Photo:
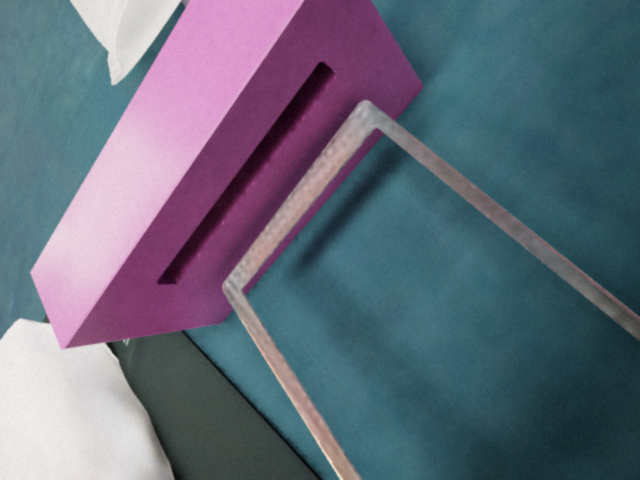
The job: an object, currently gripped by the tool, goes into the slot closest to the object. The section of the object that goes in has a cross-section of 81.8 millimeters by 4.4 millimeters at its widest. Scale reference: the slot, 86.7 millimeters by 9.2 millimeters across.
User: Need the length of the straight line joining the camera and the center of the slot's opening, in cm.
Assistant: 12.0 cm
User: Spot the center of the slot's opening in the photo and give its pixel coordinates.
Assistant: (238, 188)
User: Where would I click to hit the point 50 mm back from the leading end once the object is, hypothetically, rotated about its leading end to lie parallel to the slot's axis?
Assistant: (386, 317)
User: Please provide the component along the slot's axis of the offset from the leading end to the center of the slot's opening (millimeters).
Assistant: 6 mm
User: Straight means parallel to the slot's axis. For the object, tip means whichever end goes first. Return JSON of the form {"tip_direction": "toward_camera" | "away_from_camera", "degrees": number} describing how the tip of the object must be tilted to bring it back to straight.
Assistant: {"tip_direction": "toward_camera", "degrees": 5}
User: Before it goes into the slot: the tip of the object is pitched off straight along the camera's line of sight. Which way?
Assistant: Away from the lens
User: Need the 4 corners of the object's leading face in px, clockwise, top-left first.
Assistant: (361, 96), (367, 102), (228, 286), (219, 286)
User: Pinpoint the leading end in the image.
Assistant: (287, 201)
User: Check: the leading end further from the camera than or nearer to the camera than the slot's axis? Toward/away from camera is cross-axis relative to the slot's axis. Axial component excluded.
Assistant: further
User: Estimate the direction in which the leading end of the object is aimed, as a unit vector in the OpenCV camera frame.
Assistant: [-0.58, -0.66, 0.47]
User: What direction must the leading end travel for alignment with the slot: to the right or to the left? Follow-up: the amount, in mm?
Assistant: left, 9 mm
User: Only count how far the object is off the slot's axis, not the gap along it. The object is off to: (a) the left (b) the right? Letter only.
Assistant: b
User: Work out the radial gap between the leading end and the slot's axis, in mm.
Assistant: 18 mm
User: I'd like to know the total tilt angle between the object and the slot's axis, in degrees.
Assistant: 5°
